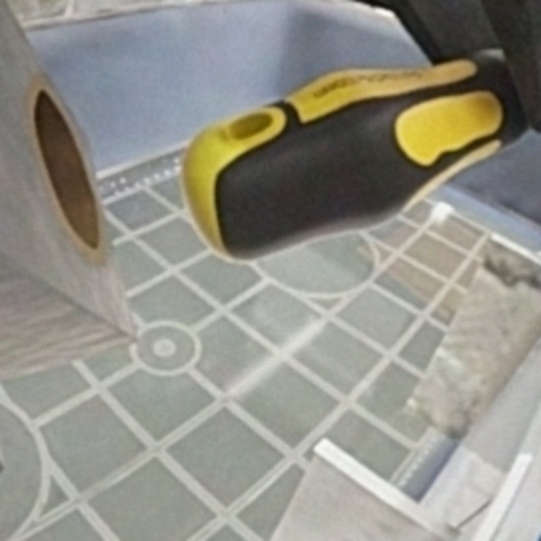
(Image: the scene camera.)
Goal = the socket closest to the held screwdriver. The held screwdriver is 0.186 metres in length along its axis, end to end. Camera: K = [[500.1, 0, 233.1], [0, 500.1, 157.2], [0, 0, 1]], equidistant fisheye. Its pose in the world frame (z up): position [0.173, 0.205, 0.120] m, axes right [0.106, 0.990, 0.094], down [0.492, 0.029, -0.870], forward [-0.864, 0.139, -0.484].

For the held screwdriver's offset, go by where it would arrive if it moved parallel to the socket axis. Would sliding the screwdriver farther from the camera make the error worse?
Yes
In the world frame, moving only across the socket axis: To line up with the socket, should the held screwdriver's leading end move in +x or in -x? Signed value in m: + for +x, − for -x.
-0.0008
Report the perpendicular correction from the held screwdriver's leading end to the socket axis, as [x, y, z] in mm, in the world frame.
[-0.8, -4.8, 13.2]
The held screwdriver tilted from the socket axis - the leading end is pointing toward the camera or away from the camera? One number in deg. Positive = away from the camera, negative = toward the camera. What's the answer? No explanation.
0
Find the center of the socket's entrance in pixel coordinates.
[68, 169]
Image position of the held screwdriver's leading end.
[186, 209]
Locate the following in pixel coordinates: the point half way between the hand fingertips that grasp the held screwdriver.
[513, 116]
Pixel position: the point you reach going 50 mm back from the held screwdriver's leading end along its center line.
[441, 119]
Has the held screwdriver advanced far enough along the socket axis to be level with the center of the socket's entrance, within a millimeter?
no
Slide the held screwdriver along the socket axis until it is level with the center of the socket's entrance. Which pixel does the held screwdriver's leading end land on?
[101, 238]
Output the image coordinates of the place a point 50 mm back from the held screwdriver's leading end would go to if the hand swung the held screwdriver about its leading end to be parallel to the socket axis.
[440, 117]
